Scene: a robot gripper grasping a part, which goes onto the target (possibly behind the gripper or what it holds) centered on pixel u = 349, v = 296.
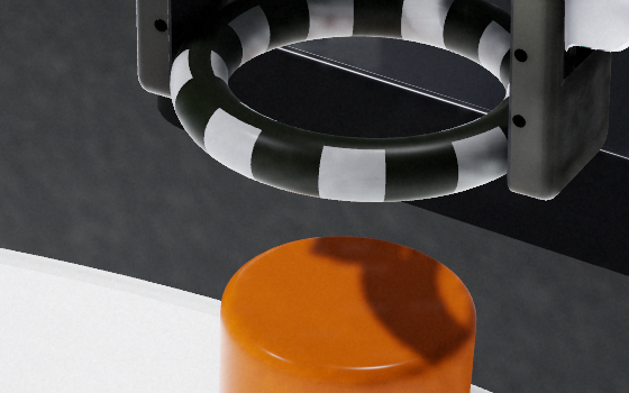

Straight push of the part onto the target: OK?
Yes. It's lined up and straight, so push it straight on.
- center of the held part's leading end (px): (366, 112)
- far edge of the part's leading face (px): (371, 24)
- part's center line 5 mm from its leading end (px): (367, 84)
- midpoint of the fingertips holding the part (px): (368, 142)
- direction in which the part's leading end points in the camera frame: [-0.04, 0.86, 0.50]
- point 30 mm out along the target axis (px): (358, 133)
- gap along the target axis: 32.8 mm
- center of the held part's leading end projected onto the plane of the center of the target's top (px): (355, 290)
